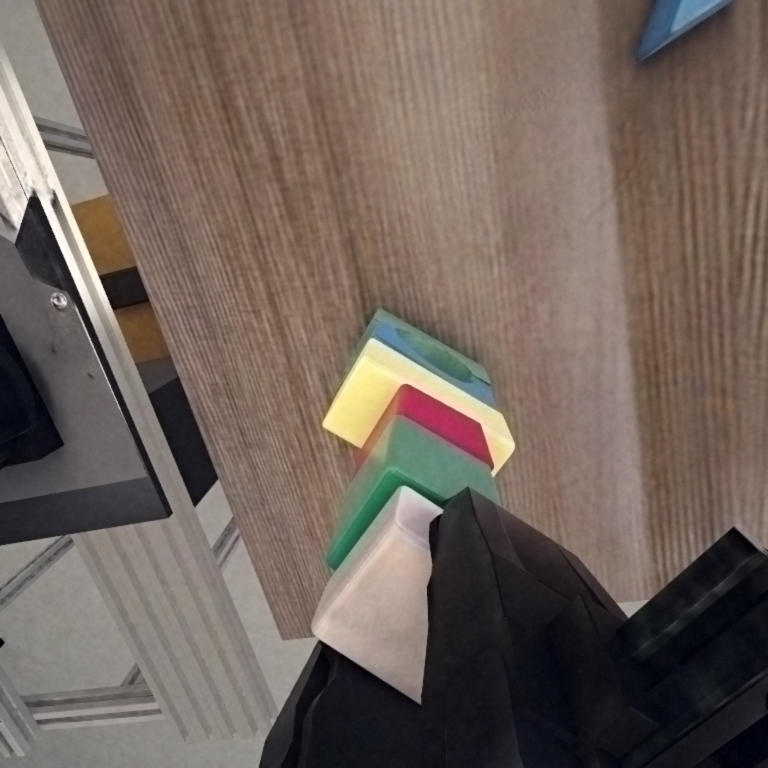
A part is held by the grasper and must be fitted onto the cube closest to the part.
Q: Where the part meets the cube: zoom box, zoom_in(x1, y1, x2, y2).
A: zoom_in(260, 378, 650, 768)
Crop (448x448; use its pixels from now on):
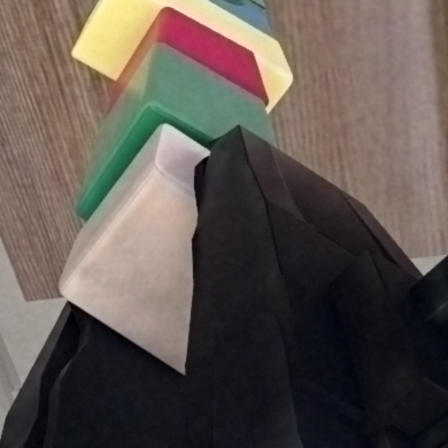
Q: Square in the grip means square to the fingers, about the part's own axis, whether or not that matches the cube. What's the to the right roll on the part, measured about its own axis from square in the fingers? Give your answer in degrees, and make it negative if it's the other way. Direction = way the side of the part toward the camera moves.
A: -1
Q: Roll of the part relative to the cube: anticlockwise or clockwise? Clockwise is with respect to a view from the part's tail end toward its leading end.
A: clockwise
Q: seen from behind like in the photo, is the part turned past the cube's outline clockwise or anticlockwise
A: clockwise
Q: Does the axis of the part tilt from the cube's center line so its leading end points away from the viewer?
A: yes
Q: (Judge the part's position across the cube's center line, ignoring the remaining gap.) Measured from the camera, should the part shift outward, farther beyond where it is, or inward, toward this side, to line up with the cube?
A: Inward
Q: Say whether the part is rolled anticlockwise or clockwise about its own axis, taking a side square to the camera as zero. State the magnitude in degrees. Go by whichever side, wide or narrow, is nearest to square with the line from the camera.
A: clockwise, 29°
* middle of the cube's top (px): (177, 199)
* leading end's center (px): (189, 223)
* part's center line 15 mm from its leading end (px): (183, 287)
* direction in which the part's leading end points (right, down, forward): [0.15, -0.26, 0.95]
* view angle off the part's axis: 37°
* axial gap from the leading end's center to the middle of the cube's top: 3 mm
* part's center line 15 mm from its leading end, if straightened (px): (189, 293)
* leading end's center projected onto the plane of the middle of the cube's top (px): (189, 211)
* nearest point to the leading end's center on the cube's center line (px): (177, 210)
